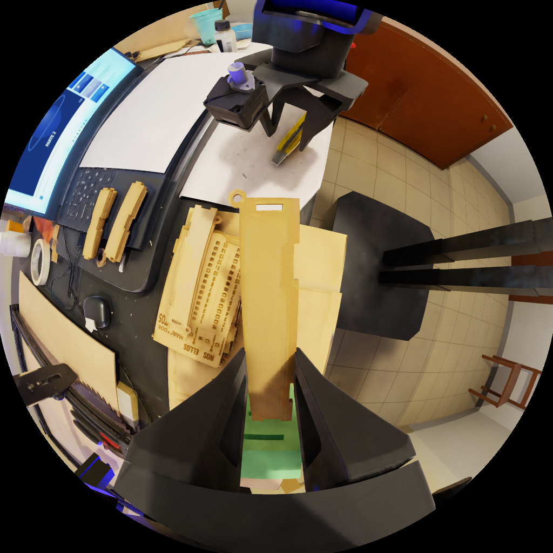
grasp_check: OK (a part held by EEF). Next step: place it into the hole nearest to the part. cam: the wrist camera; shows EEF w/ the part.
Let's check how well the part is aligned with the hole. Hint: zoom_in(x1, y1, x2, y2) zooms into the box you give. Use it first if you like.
zoom_in(180, 300, 350, 470)
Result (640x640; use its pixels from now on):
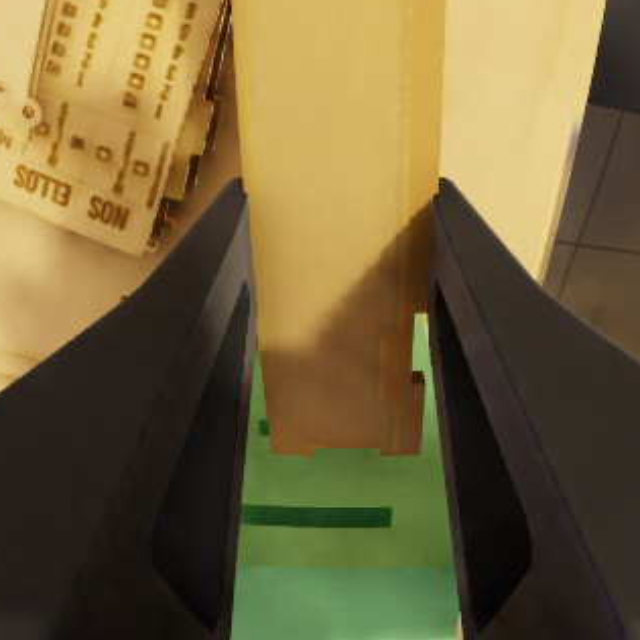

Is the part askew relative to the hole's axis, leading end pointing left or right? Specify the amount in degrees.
0°

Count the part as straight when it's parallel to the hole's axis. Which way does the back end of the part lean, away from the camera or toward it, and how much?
Toward the camera, 11 degrees.

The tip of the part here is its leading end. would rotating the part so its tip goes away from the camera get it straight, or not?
no

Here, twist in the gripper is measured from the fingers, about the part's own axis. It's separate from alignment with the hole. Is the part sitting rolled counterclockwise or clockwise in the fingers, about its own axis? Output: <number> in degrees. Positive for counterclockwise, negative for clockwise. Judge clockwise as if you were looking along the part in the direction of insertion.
-1

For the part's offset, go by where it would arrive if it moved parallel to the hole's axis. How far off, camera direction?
0.9 mm too close to the camera.

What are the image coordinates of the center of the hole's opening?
(316, 517)

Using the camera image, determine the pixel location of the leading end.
(345, 450)

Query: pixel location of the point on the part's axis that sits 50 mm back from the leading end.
(340, 234)

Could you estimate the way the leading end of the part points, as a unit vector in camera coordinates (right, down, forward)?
[0.00, 0.98, 0.18]

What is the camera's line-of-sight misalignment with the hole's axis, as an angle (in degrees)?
43°

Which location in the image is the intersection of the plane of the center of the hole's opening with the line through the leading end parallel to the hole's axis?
(347, 519)

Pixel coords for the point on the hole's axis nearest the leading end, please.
(311, 448)
